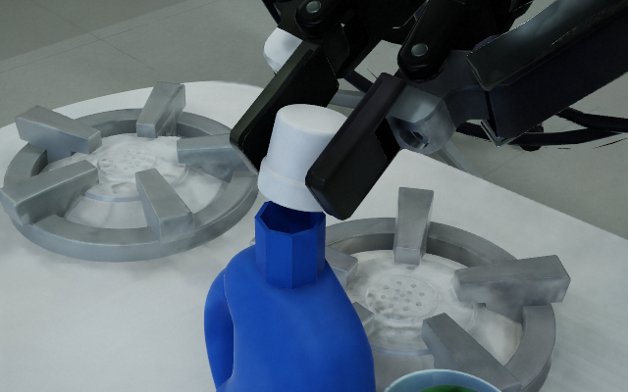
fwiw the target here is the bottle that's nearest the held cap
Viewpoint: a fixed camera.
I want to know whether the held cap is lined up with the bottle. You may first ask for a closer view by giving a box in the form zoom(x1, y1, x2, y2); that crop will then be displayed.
zoom(190, 70, 400, 280)
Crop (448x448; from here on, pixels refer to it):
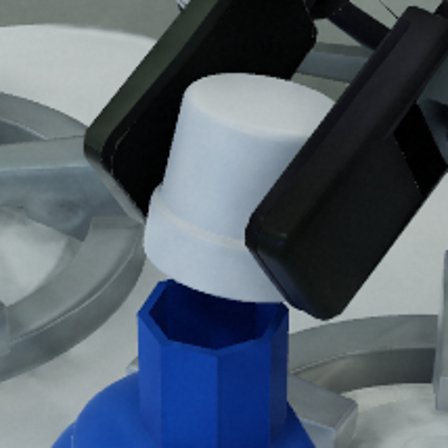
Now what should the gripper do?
Tilt the held cap's upper end 10 degrees left and 9 degrees towards the camera, pivoting on its leading end. Move the held cap 3 mm left and 4 mm towards the camera. Then push it straight on.
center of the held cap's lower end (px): [237, 260]
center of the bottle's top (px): [213, 311]
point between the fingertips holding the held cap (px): [203, 239]
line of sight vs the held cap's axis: 65 degrees
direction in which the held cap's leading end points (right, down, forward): [-0.18, 0.89, 0.42]
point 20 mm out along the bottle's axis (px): [213, 184]
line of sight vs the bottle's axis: 54 degrees
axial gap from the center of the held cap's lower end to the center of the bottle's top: 6 mm
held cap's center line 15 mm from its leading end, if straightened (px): [237, 164]
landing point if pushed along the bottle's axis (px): [236, 295]
